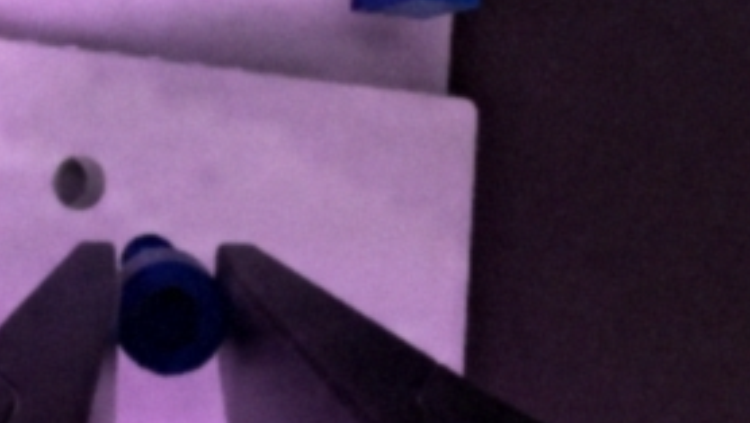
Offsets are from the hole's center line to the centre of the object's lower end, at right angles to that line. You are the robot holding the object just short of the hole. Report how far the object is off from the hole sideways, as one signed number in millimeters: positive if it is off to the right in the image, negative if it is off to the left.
+4 mm
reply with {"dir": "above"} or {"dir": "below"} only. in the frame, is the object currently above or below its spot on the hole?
{"dir": "below"}
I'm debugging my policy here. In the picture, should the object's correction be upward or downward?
Upward
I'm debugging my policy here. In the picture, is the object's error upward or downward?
Downward
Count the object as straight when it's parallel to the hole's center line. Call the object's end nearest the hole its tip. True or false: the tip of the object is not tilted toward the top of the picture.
False
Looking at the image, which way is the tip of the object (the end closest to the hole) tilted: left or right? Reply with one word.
right
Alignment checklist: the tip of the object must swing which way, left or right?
left
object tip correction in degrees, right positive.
-12
